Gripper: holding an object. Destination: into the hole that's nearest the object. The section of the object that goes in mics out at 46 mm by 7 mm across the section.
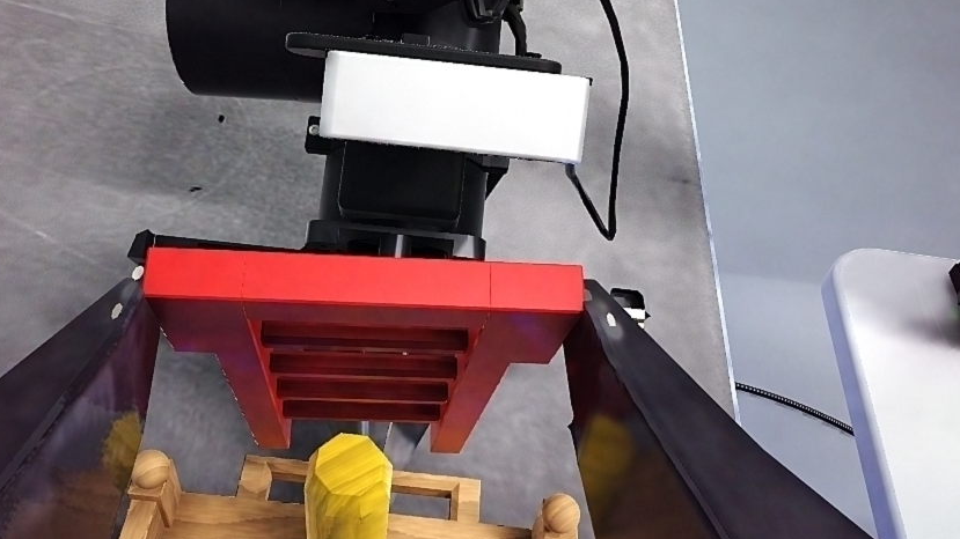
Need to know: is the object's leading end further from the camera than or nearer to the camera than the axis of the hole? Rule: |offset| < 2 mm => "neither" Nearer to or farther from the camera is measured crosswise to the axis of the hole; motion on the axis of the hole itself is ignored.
neither
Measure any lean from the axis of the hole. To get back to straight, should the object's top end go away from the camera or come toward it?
Away
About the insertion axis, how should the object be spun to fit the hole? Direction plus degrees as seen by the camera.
CW 5°
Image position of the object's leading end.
(360, 439)
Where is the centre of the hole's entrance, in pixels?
(359, 491)
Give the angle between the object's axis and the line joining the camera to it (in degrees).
12
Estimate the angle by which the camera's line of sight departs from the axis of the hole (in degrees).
26
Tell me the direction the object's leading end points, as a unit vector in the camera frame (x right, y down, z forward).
[-0.08, 0.42, 0.91]
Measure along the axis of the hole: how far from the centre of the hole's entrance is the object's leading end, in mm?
26.4 mm
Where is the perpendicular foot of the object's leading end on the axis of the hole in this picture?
(361, 439)
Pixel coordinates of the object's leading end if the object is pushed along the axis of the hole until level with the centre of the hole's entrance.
(358, 491)
